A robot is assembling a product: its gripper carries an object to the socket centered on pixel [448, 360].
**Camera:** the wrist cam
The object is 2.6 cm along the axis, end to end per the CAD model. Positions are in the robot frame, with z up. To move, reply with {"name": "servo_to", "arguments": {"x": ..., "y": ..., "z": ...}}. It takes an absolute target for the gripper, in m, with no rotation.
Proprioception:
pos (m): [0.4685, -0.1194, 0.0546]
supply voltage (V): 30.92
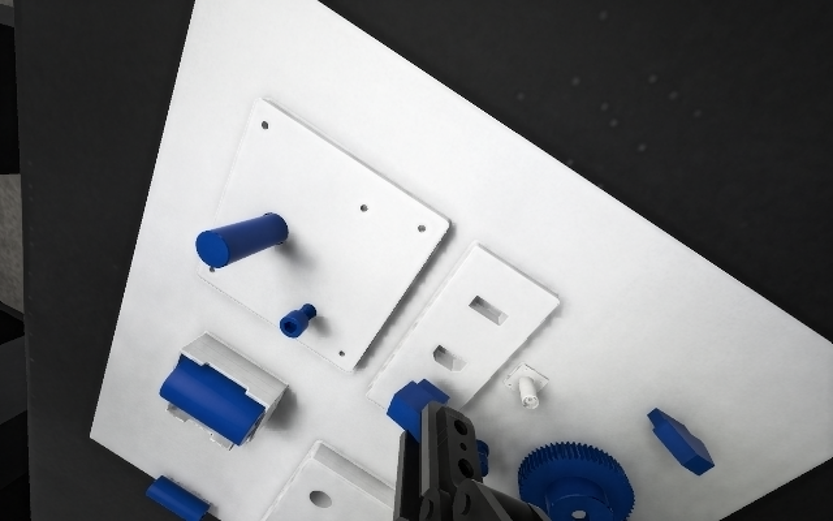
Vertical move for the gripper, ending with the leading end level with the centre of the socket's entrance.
{"name": "servo_to", "arguments": {"x": 0.4685, "y": -0.1194, "z": 0.0411}}
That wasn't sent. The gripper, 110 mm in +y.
{"name": "servo_to", "arguments": {"x": 0.4685, "y": -0.0094, "z": 0.0546}}
